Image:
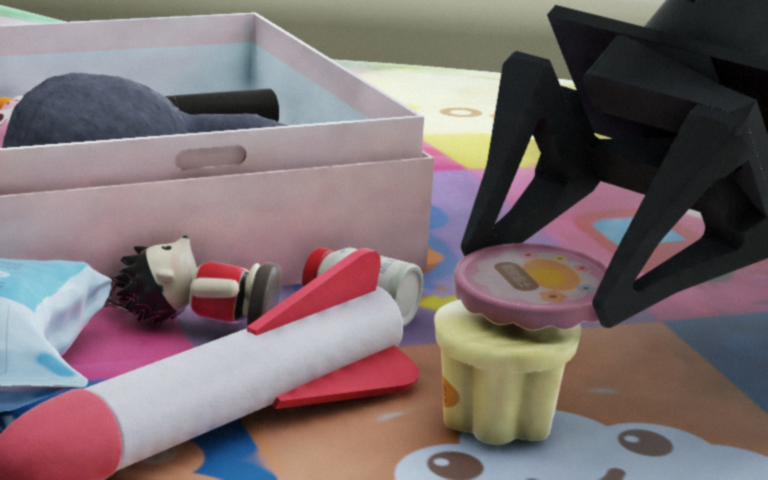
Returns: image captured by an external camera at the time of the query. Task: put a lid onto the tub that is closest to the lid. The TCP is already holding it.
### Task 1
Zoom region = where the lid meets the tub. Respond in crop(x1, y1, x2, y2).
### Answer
crop(380, 140, 710, 470)
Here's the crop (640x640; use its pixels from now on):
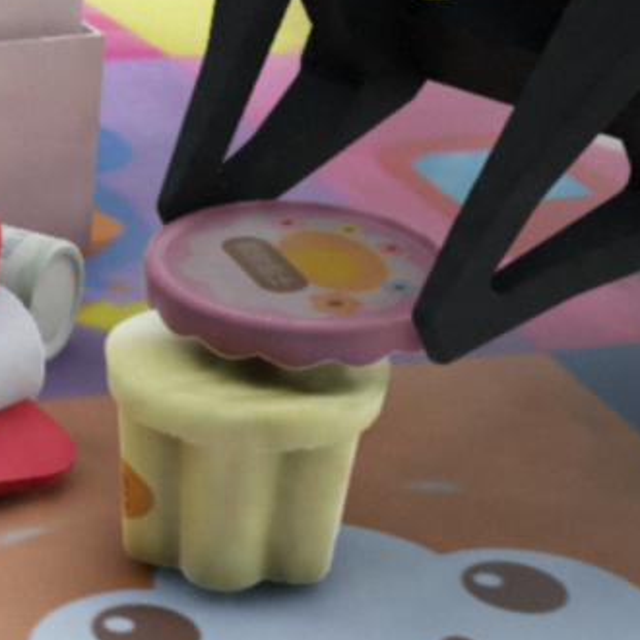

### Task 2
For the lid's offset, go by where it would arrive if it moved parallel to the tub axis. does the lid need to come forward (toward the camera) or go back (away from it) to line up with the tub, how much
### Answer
forward, 12.2 mm

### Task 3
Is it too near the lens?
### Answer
No

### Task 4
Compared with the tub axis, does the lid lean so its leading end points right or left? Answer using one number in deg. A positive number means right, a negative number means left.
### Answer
1

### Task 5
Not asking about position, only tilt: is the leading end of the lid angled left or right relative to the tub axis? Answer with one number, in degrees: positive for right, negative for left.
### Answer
1

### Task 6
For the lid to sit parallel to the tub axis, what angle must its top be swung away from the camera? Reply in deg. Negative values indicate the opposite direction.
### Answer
3

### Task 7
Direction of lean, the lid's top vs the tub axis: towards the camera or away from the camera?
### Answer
towards
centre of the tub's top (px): (247, 355)
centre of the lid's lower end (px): (299, 302)
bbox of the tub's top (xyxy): [105, 302, 390, 413]
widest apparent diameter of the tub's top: 286 px
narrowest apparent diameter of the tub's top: 108 px
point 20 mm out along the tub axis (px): (257, 253)

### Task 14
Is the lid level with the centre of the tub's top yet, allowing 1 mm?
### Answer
no
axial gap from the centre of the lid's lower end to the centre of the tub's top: 6.4 mm
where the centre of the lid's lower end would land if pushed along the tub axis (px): (295, 335)
